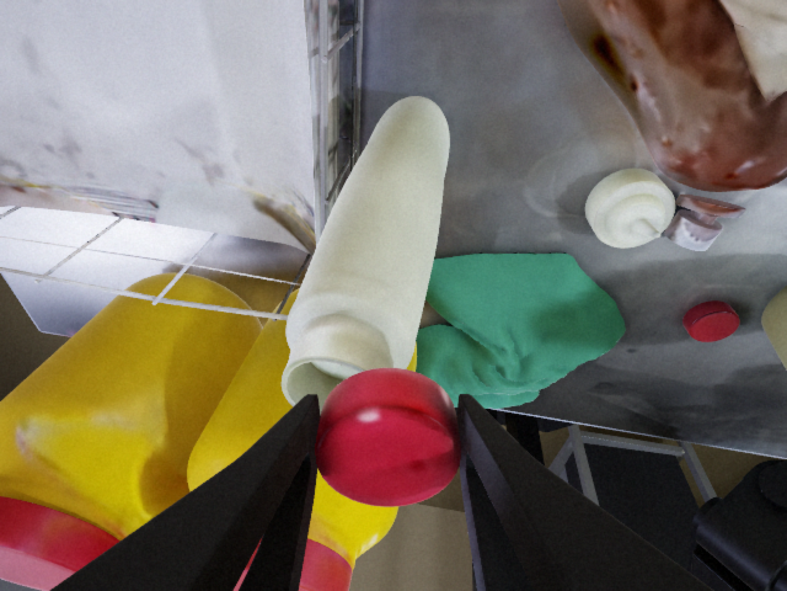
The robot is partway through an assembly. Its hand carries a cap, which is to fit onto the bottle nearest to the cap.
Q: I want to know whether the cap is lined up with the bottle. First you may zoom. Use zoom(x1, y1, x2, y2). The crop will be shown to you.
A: zoom(190, 201, 580, 591)
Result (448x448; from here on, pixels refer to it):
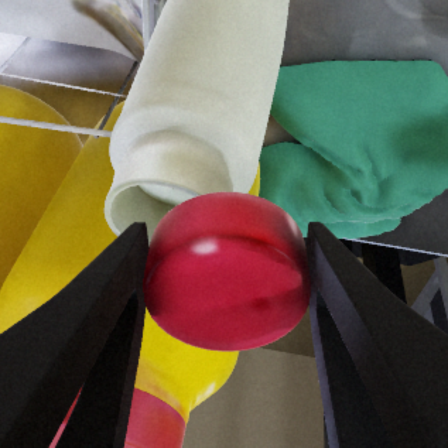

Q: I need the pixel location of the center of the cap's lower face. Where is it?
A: (227, 253)

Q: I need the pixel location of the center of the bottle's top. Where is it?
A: (163, 222)

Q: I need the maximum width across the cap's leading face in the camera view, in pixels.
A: 155

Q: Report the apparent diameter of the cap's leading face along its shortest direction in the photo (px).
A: 116

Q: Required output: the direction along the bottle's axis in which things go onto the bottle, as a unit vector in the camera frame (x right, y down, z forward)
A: [0.14, -0.62, 0.78]

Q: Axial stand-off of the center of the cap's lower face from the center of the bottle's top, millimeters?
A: 7.0 mm

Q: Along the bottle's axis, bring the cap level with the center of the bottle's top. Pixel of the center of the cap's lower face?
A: (231, 230)

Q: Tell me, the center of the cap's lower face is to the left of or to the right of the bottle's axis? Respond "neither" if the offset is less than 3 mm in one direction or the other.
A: right

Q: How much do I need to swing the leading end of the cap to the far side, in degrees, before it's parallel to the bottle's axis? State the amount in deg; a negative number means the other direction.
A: -12.7

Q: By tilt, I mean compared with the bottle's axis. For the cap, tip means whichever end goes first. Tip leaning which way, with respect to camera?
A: Away from the camera.

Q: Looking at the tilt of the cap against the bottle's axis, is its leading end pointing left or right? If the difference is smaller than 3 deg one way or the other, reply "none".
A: left

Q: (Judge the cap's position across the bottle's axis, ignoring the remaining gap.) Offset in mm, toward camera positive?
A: 3.8 mm

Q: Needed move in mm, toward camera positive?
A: -3.8 mm
